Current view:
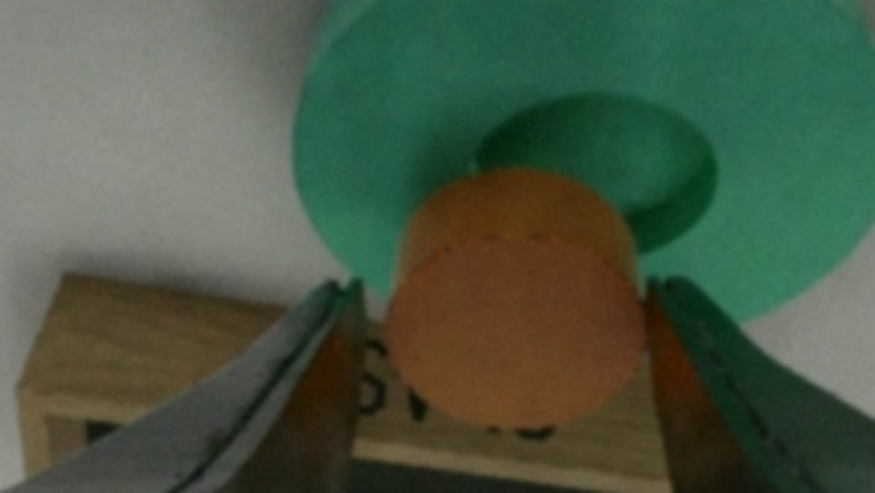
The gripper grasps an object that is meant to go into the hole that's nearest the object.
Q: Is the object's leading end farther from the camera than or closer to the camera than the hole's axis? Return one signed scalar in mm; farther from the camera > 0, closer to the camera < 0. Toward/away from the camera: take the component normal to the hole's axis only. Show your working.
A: Leading end at [516, 265], hole at [592, 184]
Gap along the axis ≈ 8.3 mm
Pushed straight in, it lands at [516, 222]
Its miss has a component of 36.5 px farther from the camera
Scale that way ≈ 4.35 px/mm
Offset = 36.5 / 4.35 = 8.4 mm
Final answer: 8.4
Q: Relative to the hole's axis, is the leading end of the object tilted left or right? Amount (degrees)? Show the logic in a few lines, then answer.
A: Leading end at [516, 265]
10 mm back along its center line: [516, 312]
If it were straight, that would be at [515, 322]
The difference has a component of 1.2 px right
At about 7.05 px/mm, that's 1.2 / 7.05 = 0.2 mm
Its rear end leans asin(0.2 / 10) = 1° that way, so its leading end points left
Final answer: 1° left
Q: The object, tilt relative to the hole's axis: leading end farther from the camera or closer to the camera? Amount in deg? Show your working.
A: If it were straight, the object would be seen about 52° from end-on
It's seen about 41° from end-on
Its rear end leans 52 - 41 = 11° closer to the camera, so its leading end points farther from the camera
Final answer: 11° farther
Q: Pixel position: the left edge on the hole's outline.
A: [468, 186]
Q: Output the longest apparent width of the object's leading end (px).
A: 240
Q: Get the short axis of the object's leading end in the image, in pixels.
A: 186
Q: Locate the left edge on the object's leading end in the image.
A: [396, 268]
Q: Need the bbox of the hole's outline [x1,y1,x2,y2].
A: [468, 93, 718, 262]
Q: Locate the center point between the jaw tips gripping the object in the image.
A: [514, 257]
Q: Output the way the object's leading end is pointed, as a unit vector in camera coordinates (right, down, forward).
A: [0.01, -0.48, 0.88]
